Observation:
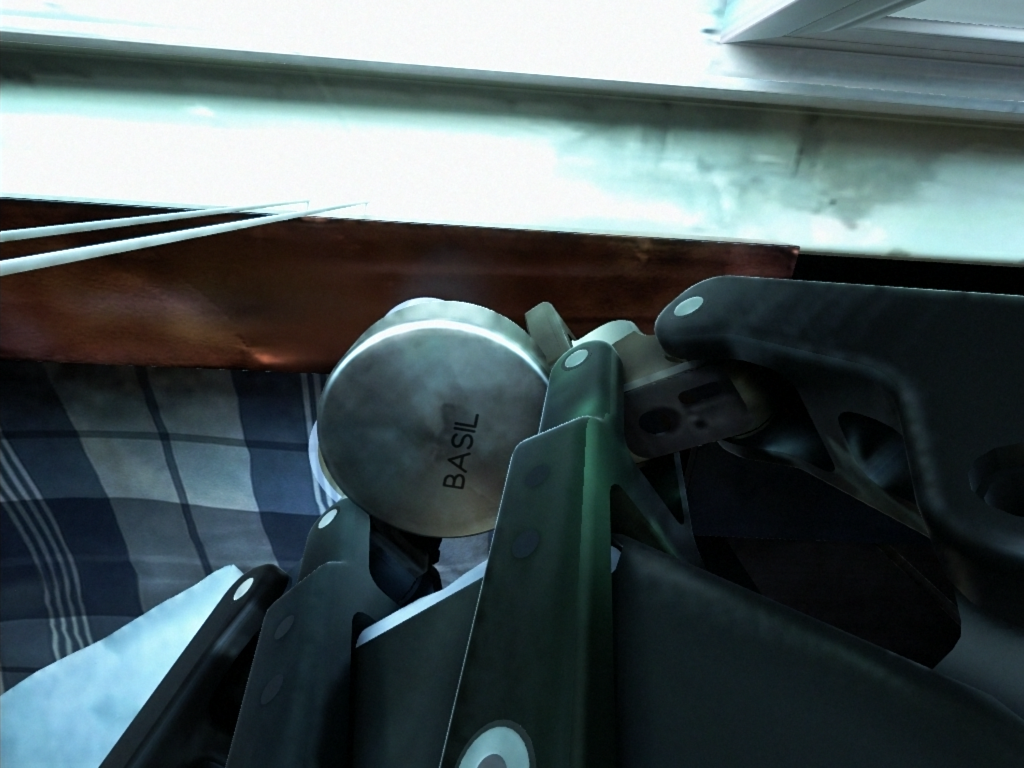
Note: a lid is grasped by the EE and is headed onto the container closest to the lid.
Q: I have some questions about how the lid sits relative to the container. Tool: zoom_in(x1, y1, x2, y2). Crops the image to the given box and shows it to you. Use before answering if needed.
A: zoom_in(160, 60, 710, 610)
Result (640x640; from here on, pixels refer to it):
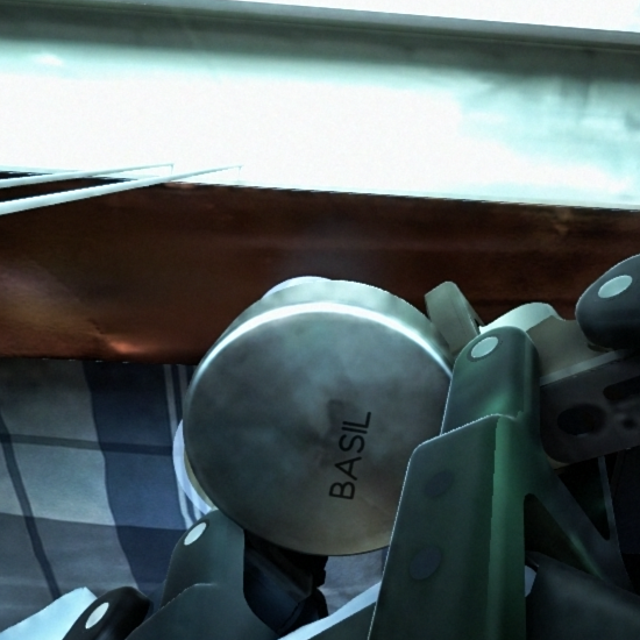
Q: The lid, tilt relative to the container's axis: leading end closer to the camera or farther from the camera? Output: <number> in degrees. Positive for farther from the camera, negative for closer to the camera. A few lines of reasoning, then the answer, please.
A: Leading end at (337, 404)
10 mm back along its center line: (331, 433)
If it were straight, that would be at (331, 433)
The difference has a component of 0.2 px farther from the camera
At about 5.64 px/mm, that's 0.2 / 5.64 = 0.0 mm
Its tail end leans asin(0.0 / 10) = 0° that way
Answer: 0
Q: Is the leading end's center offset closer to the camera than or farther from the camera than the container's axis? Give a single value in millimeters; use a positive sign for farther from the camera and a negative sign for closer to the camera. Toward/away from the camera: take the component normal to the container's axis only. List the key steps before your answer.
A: Leading end at (337, 404), container at (265, 464)
Gap along the axis ≈ 15.7 mm
Pushed straight on, it lands at (343, 369)
Its miss has a component of 111.8 px closer to the camera
Scale that way ≈ 4.32 px/mm
Offset = 111.8 / 4.32 = 25.9 mm
Answer: -25.9
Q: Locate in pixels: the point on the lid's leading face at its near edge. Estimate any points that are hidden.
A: (375, 285)
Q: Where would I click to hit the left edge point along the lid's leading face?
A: (209, 368)
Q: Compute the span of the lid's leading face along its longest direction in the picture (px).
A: 258 px
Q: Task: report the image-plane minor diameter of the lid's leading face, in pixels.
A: 229 px
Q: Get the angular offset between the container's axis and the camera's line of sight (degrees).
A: 34 degrees
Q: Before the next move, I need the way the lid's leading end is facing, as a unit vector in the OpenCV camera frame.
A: [-0.03, -0.40, 0.92]
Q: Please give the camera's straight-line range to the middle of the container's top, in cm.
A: 12.5 cm
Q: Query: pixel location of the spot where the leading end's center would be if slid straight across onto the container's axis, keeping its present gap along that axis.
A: (248, 509)
